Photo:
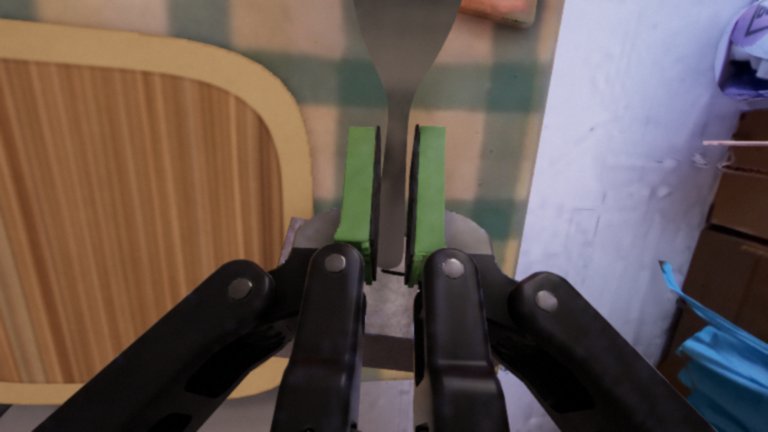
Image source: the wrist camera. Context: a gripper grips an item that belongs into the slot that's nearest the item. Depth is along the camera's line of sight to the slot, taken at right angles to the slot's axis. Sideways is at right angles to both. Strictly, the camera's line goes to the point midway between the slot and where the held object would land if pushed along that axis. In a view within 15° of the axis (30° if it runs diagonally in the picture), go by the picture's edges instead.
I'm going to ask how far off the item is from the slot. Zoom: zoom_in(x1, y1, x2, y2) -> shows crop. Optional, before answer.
zoom_in(330, 180, 460, 310)
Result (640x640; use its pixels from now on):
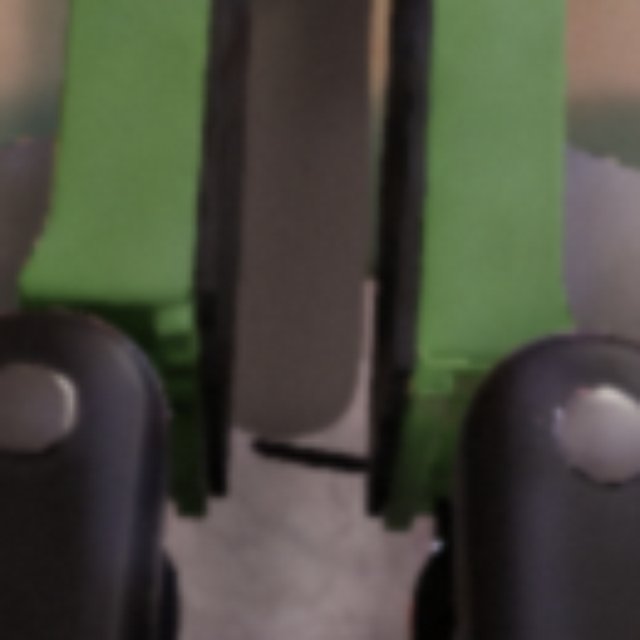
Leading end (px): (277,435)
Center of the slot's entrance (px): (324,459)
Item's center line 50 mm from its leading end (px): (296,182)
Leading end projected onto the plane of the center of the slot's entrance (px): (269,452)
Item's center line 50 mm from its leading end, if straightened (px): (420,117)

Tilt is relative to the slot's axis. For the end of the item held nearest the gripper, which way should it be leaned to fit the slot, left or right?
right

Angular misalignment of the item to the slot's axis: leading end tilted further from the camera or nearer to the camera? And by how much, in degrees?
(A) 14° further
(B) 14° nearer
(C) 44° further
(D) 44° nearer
A
